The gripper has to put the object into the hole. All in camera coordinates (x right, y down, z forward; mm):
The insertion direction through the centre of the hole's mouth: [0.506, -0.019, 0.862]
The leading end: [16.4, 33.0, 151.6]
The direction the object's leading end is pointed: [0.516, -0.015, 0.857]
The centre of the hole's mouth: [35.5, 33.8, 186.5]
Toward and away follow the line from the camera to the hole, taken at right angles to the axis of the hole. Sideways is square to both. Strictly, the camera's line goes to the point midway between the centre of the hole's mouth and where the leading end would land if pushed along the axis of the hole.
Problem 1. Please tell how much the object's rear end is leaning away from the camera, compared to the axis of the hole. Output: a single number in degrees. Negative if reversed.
0.4
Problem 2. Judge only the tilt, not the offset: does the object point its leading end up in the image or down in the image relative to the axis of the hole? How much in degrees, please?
Down, 0.5 degrees
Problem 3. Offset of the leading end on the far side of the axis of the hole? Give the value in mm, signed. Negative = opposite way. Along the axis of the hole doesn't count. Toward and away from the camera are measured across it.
-1.8
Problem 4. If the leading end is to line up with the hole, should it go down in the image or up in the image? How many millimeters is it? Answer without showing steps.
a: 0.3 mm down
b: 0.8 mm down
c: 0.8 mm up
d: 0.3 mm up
b
